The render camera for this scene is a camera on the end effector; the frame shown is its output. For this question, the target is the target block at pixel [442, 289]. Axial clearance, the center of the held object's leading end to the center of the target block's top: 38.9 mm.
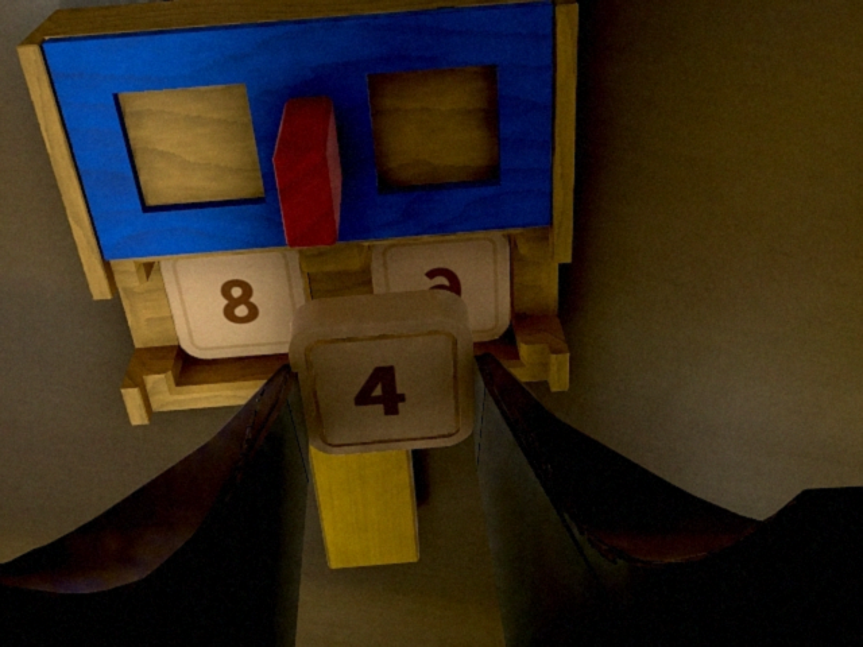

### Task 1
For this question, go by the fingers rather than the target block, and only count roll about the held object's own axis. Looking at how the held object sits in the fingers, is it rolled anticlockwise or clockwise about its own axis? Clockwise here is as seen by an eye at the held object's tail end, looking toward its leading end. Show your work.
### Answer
Across its leading end, its midline runs from [298, 367] to [470, 352]
Square in the fingers, that would run from [298, 364] to [470, 355]
So it's rolled about 2° anticlockwise
Answer: anticlockwise

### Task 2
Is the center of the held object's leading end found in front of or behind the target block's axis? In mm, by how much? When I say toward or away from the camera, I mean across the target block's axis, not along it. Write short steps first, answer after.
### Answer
Leading end at [384, 360], target block at [442, 289]
Gap along the axis ≈ 38.9 mm
Pushed straight on, it lands at [382, 246]
Its miss has a component of 47.5 px toward the viewer
Scale that way ≈ 4.31 px/mm
Offset = 47.5 / 4.31 = 11.0 mm
Answer: 11.0 mm in front

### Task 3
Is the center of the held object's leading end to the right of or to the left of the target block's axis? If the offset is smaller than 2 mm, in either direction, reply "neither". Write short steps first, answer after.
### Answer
Leading end at [384, 360], target block at [442, 289]
Gap along the axis ≈ 38.9 mm
Pushed straight on, it lands at [382, 246]
Its miss has a component of 56.3 px to the left
Scale that way ≈ 4.96 px/mm
Offset = 56.3 / 4.96 = 11.4 mm
Answer: left

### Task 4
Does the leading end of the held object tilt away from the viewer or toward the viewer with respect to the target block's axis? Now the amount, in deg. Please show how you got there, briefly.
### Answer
Leading end at [384, 360]
10 mm back along its center line: [386, 402]
If it were straight, that would be at [385, 397]
The difference has a component of 5.2 px away from the viewer
At about 5.13 px/mm, that's 5.2 / 5.13 = 1.0 mm
Its tail end leans asin(1.0 / 10) = 6° that way, so its leading end points toward the viewer
Answer: 6 deg toward

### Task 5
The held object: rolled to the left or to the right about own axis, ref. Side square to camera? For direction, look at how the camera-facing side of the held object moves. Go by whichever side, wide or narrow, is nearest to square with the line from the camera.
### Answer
left
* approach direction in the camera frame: [-0.05, -0.55, 0.84]
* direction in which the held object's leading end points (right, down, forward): [-0.06, -0.63, 0.78]
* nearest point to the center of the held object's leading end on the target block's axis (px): [456, 407]
